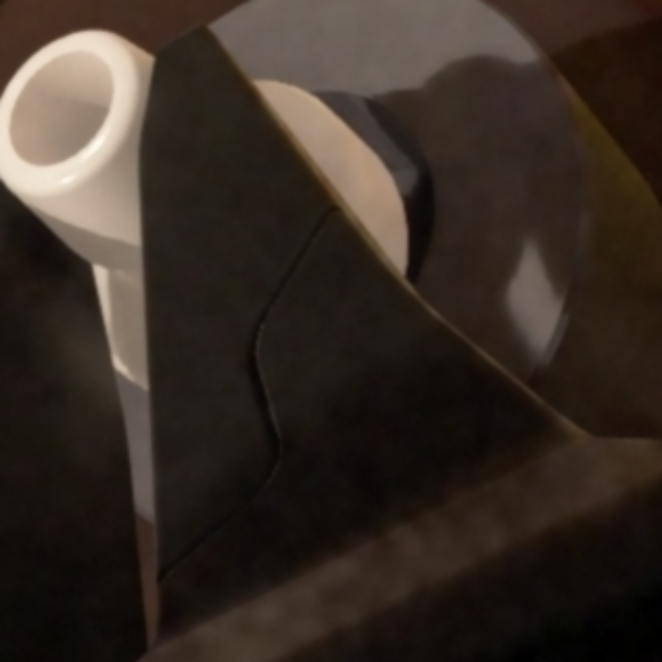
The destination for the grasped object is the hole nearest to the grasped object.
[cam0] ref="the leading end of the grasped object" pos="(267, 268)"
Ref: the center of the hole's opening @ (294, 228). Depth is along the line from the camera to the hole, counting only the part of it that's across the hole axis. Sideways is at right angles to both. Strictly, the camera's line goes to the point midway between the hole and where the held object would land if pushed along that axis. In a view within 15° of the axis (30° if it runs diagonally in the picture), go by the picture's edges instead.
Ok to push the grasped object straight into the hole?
No. Shift the grasped object 4.0 mm toward the top of the picture and 7.3 mm further from the camera. Then push it straight in.
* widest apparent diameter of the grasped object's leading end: 322 px
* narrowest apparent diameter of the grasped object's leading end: 257 px
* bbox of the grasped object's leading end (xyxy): [134, 124, 411, 429]
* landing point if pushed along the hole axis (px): (322, 311)
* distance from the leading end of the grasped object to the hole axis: 8.3 mm
